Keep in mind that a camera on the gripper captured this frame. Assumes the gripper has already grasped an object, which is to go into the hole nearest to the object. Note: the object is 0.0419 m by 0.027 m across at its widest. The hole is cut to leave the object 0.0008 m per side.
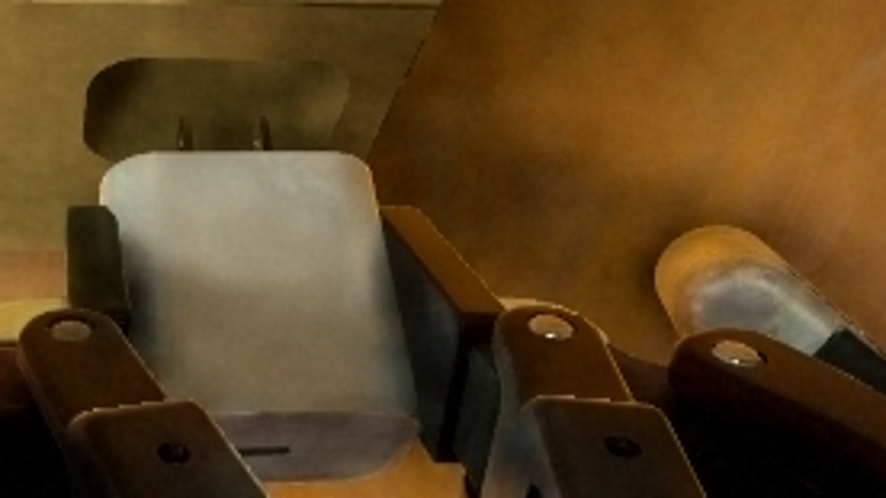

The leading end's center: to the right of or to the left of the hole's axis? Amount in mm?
1.2 mm right
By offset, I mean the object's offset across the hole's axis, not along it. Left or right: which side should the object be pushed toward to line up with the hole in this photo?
left
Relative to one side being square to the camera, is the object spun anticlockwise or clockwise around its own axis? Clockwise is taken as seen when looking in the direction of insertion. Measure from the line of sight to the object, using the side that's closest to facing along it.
Clockwise
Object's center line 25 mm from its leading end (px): (236, 249)
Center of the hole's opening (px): (213, 114)
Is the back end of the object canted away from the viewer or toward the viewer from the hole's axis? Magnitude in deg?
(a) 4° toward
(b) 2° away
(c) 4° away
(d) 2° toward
d
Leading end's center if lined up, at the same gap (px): (214, 124)
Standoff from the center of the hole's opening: 2.0 mm
